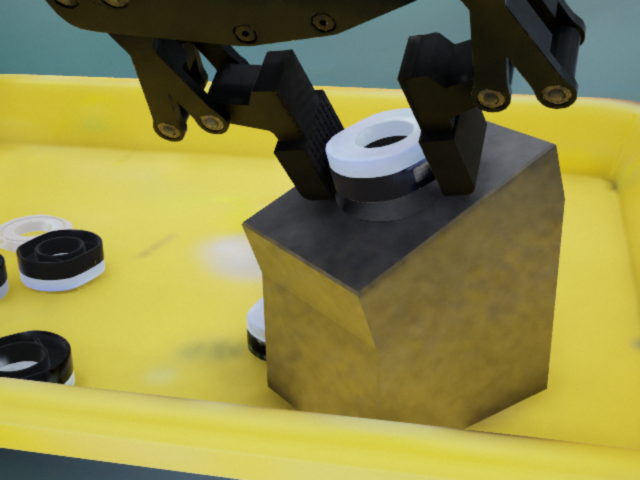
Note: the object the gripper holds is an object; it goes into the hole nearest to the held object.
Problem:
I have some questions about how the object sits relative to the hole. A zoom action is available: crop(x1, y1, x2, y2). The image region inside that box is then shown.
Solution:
crop(290, 80, 510, 300)
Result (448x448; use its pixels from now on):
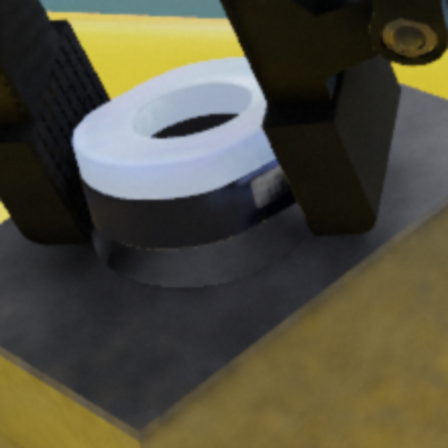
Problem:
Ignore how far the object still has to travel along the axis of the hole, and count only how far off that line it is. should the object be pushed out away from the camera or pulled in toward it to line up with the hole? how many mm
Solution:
pushed out away from the camera, 2 mm
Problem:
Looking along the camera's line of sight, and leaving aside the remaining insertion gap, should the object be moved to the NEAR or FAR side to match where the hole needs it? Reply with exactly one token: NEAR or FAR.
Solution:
FAR
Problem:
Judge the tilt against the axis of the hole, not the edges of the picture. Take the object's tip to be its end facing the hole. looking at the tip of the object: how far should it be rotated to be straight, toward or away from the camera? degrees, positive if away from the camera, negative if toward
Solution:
+8°
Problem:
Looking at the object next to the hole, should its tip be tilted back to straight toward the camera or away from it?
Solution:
Its tip should be tilted back away from the camera.
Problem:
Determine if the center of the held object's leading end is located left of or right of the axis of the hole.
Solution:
left
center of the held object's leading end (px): (210, 189)
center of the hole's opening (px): (220, 203)
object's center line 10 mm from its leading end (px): (190, 109)
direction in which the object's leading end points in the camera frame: [0.26, 0.85, 0.47]
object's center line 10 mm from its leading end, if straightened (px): (189, 115)
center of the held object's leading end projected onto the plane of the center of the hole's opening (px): (217, 214)
